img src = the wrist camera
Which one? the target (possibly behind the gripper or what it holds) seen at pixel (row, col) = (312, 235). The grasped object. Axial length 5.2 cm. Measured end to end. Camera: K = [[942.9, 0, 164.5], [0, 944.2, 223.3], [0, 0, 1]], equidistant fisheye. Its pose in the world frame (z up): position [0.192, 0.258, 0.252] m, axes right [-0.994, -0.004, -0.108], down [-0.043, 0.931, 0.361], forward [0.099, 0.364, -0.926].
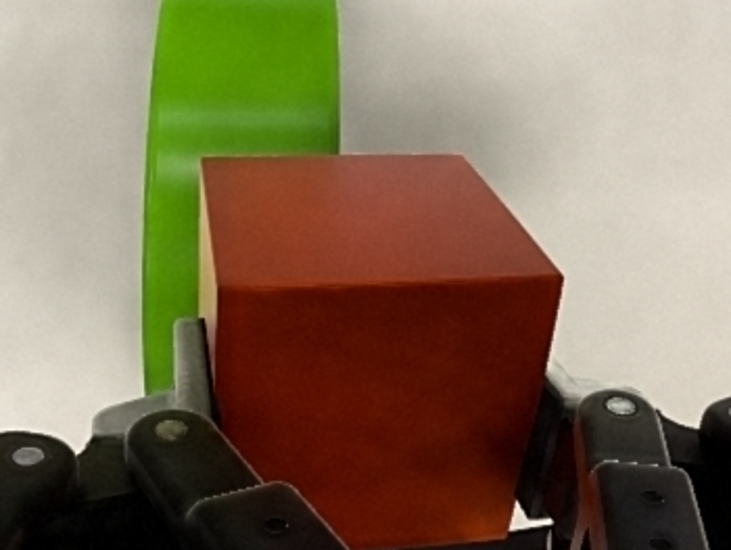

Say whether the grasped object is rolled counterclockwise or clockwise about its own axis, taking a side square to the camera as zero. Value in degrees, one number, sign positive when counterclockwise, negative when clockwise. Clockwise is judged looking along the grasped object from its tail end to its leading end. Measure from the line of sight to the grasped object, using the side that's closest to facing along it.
-21
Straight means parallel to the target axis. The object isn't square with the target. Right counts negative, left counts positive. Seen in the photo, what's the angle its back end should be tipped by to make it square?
7°
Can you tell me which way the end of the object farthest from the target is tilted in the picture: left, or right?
Right
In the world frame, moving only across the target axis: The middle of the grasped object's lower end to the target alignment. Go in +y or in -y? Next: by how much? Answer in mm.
+y, 13.8 mm
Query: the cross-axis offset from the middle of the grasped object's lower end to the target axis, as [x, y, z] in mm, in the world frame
[17.9, 13.8, 0.0]
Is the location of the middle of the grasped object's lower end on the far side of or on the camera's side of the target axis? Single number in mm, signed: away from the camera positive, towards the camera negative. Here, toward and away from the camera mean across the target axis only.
-12.7
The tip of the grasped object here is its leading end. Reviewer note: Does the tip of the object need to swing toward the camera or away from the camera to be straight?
The tip needs to swing 3° away from the camera.
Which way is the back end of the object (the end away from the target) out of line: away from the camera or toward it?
Away from the camera
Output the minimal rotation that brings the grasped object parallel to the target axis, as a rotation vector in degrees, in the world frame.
[3, 7, 0]
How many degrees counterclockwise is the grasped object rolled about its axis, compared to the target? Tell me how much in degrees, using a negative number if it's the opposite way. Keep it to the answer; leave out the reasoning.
1
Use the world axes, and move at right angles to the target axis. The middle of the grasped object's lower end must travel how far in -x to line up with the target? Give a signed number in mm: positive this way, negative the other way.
-17.9
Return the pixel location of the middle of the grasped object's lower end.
(327, 274)
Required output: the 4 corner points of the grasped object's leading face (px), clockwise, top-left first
(198, 155), (462, 152), (435, 376), (198, 385)
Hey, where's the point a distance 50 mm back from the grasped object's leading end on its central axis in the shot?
(379, 423)
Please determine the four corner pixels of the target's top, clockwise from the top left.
(140, 255), (335, 263), (326, 366), (141, 357)
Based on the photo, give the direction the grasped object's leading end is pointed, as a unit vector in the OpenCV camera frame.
[-0.01, -0.40, 0.91]
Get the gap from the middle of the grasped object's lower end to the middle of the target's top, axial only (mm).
9.3 mm
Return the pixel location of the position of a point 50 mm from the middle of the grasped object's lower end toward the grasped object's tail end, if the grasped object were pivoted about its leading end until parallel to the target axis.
(342, 412)
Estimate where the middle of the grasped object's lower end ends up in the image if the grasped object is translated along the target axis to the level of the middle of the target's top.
(324, 256)
